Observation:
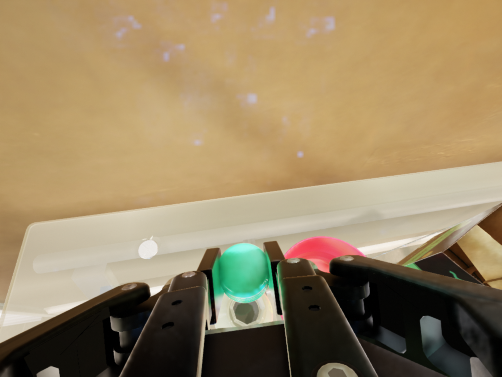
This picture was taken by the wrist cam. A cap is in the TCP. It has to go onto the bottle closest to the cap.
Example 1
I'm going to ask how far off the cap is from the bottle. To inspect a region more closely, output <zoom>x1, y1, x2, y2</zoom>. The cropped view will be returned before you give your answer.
<zoom>180, 230, 300, 350</zoom>
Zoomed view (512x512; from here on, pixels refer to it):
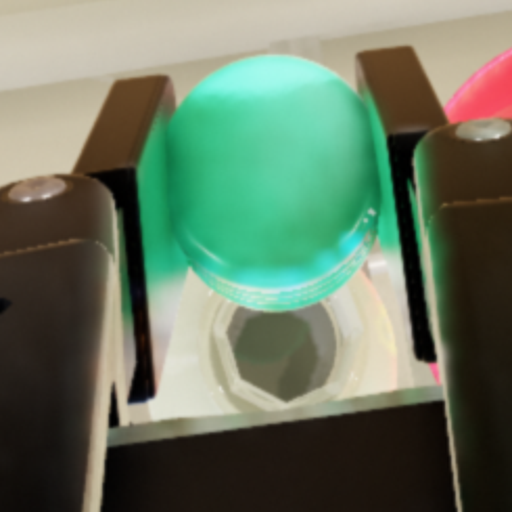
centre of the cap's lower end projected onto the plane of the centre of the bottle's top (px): (271,230)
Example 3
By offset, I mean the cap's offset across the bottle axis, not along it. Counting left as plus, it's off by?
3 mm
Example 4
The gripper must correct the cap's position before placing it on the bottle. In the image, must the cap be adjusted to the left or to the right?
To the right
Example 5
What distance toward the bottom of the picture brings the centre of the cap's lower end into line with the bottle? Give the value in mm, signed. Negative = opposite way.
13
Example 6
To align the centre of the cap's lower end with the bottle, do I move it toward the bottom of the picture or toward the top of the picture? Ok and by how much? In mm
13 mm down
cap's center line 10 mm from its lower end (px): (273,177)
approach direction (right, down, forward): [-0.06, 0.51, 0.86]
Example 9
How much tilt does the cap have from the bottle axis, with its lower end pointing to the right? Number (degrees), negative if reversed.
5
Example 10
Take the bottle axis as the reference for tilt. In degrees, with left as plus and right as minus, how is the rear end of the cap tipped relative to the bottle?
+5°
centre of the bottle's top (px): (288,328)
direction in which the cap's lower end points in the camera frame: [0.03, 0.56, 0.83]
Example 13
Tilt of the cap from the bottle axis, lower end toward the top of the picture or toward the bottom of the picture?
down
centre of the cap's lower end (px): (277,199)
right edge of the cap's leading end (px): (381,198)
